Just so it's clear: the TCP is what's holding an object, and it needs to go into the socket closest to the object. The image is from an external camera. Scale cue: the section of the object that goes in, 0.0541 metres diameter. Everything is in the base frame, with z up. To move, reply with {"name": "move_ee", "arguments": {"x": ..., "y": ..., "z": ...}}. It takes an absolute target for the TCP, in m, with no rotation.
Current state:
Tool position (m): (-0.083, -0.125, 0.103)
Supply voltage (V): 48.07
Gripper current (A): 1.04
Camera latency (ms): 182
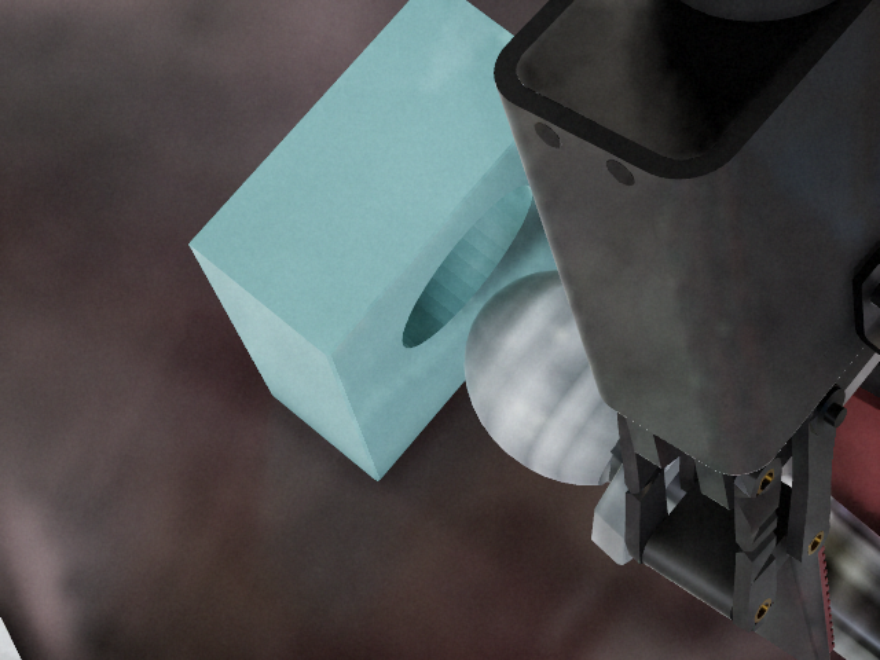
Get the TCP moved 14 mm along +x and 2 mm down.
{"name": "move_ee", "arguments": {"x": -0.069, "y": -0.125, "z": 0.101}}
